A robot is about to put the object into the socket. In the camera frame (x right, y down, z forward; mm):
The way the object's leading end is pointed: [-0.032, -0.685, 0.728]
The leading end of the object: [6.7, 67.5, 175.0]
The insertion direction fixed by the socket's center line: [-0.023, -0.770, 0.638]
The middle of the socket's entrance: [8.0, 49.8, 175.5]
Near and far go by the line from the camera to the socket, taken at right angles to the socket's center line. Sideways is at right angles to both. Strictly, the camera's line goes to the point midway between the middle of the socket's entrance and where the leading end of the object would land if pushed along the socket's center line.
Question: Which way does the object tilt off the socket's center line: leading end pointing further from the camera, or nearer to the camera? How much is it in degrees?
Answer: 7° further
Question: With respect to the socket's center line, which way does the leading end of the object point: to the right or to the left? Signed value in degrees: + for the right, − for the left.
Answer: -1
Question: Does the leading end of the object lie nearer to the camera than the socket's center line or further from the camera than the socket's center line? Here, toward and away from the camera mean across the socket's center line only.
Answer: Further
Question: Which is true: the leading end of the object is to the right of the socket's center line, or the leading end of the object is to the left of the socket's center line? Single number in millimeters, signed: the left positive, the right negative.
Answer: +2
